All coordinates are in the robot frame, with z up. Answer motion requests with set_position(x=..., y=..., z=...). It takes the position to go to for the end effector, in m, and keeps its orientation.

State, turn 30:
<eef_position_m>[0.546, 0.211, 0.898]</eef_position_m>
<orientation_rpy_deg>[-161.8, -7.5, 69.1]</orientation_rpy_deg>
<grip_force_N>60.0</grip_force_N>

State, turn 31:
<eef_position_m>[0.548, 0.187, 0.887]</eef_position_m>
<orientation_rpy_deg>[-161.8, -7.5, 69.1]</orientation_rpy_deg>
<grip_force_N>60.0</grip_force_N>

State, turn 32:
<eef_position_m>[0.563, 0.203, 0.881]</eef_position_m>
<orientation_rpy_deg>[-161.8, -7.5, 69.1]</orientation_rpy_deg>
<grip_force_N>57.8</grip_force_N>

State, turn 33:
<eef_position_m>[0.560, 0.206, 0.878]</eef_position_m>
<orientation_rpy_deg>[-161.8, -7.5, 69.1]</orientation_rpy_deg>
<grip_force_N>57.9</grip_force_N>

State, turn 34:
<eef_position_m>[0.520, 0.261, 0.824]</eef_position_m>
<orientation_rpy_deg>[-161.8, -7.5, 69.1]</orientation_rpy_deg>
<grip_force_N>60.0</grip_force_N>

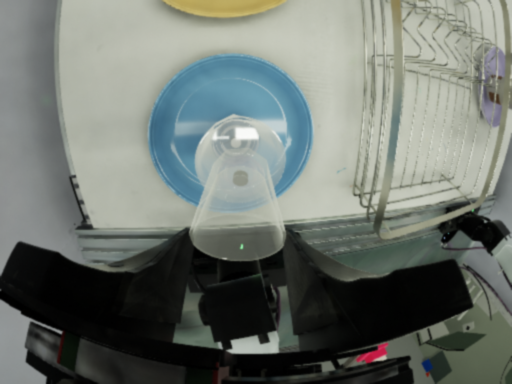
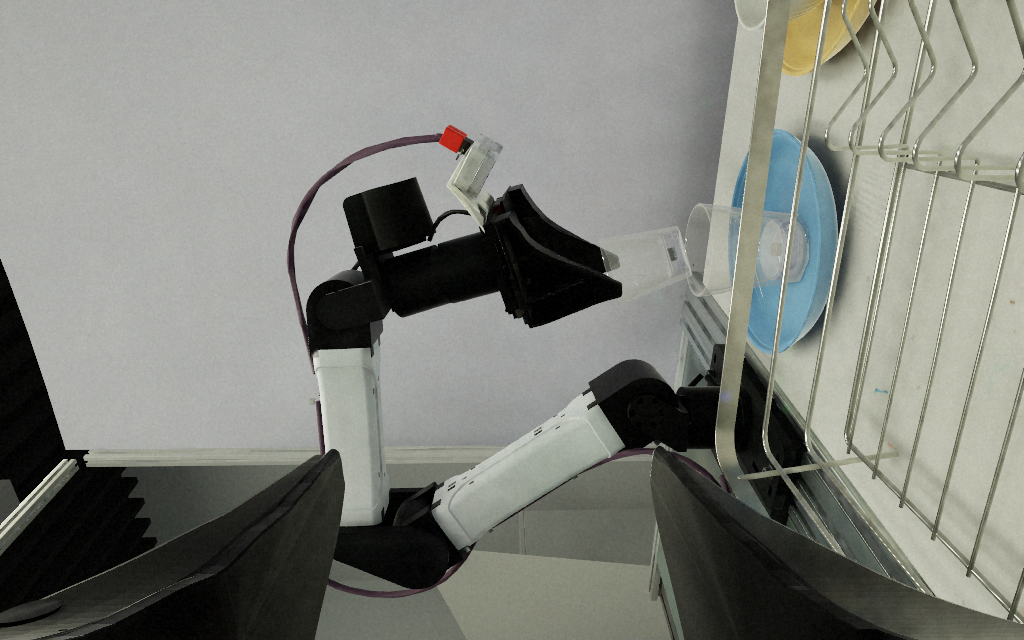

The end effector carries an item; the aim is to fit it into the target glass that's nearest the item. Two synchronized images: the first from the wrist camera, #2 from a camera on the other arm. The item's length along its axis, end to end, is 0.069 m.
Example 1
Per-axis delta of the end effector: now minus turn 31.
[-0.028, 0.074, -0.063]
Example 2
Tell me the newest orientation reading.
[-161.8, -7.5, 69.1]
